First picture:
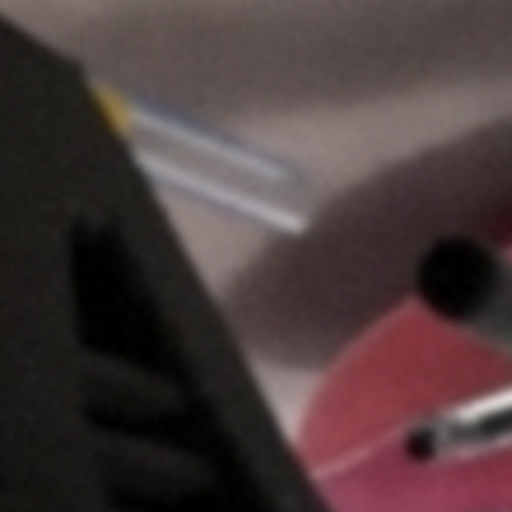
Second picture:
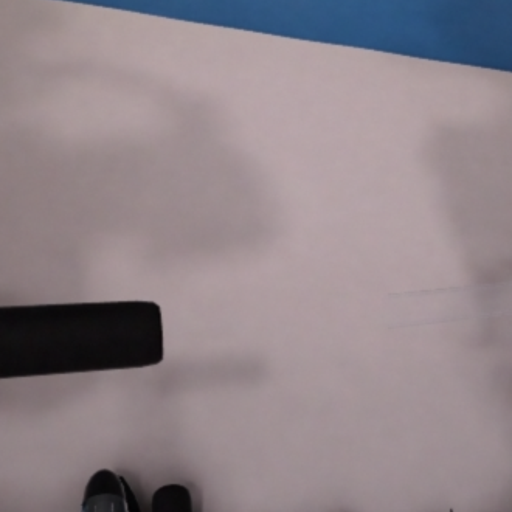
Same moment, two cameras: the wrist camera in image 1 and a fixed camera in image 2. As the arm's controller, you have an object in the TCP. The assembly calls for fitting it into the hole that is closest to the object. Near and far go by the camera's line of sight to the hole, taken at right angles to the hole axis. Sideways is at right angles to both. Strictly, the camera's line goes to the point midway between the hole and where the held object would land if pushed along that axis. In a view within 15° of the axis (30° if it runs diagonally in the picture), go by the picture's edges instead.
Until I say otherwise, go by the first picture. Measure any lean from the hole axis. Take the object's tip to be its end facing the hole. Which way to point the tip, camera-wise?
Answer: Toward the camera.
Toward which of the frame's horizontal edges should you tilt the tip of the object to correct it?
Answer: Toward the bottom edge
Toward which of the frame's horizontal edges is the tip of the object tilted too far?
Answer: Toward the top edge
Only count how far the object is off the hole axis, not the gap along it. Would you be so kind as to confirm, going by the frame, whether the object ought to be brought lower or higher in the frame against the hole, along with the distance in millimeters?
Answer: Higher, 2 mm
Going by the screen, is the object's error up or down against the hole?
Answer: The error is down on the screen.
